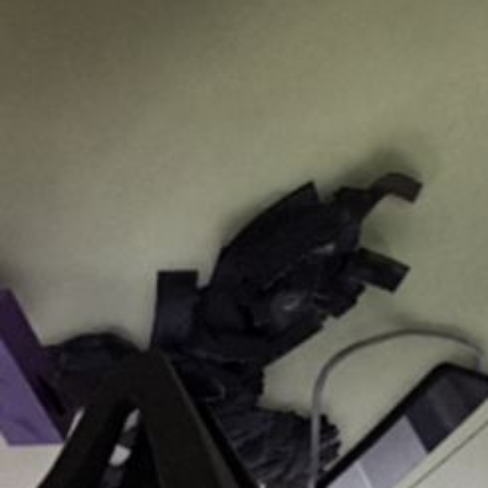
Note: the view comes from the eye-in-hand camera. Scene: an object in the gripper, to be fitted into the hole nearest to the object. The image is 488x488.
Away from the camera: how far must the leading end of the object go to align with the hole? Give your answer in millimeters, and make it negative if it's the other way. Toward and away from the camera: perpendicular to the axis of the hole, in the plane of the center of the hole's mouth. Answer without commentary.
-1
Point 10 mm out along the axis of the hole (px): (82, 391)
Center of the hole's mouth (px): (51, 393)
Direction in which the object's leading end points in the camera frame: [-0.83, 0.14, 0.55]
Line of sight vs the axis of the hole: 59°
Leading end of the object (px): (61, 392)
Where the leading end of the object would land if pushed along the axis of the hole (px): (52, 393)

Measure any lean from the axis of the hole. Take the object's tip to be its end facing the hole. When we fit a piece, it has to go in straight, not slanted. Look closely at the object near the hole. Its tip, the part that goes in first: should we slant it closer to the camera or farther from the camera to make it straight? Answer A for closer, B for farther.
A
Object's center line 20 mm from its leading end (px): (119, 388)
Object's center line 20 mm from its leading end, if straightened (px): (125, 387)
